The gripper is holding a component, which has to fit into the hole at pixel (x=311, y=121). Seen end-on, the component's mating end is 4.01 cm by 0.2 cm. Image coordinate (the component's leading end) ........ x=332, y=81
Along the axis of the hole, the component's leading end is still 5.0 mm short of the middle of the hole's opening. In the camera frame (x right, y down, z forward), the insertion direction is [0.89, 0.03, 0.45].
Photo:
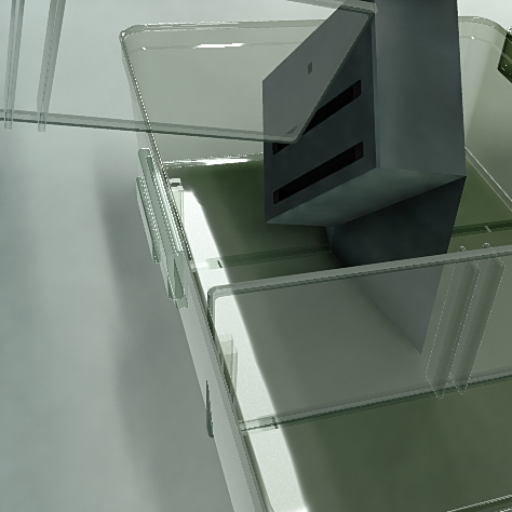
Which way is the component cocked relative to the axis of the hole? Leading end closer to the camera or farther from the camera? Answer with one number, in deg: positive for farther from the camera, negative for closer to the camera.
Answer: 1
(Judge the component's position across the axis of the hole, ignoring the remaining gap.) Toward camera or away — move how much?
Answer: 19 mm away from the camera.
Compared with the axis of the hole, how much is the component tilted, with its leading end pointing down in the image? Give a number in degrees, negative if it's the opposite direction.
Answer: -1
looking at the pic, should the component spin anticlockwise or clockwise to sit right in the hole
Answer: clockwise
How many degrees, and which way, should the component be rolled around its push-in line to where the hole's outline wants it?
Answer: 20° clockwise.
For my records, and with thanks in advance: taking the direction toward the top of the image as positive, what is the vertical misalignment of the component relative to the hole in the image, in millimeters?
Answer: +9 mm
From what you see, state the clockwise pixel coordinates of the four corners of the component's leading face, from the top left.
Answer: x=375, y=2, x=378, y=11, x=296, y=145, x=295, y=137
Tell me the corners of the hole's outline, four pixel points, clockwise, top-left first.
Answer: x=277, y=140, x=352, y=85, x=353, y=99, x=277, y=151
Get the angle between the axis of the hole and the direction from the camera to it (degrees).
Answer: 67 degrees
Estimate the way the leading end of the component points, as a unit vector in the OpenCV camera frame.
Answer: [0.89, 0.01, 0.46]
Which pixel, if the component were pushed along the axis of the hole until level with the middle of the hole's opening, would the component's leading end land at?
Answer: x=354, y=84
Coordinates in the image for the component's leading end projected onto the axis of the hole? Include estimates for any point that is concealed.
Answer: x=290, y=119
